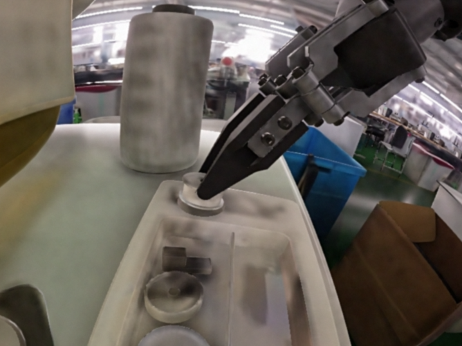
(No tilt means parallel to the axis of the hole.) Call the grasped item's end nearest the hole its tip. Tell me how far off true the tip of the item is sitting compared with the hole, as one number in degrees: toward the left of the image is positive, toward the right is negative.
6°

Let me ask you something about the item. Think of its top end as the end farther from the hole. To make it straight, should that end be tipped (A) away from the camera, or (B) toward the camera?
B

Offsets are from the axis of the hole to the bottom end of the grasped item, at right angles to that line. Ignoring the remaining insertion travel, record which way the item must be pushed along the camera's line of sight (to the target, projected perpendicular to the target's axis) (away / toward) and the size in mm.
Away, 1.6 mm

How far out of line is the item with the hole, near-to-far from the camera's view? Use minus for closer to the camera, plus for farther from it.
-1.6 mm

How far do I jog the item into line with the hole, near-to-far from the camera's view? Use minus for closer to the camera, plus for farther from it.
+1.6 mm
